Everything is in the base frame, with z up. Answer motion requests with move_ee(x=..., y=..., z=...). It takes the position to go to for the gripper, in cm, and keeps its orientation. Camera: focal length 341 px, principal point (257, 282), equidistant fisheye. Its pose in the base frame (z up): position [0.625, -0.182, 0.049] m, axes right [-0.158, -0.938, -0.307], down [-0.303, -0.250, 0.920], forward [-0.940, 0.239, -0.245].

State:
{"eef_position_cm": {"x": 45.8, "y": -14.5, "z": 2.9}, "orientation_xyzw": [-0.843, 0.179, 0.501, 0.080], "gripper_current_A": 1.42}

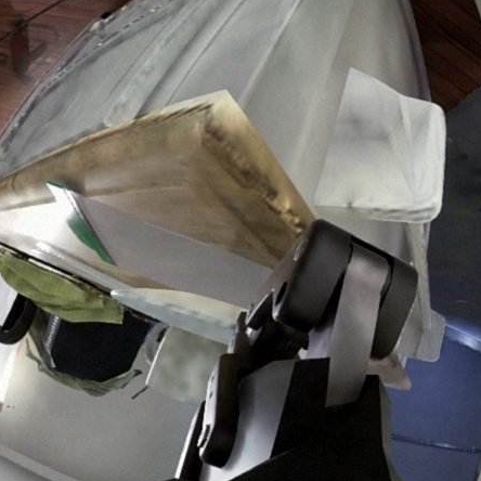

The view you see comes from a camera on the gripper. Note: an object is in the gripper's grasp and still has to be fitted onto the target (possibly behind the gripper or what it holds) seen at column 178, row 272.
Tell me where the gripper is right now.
{"x": 45.8, "y": -14.5, "z": 2.9}
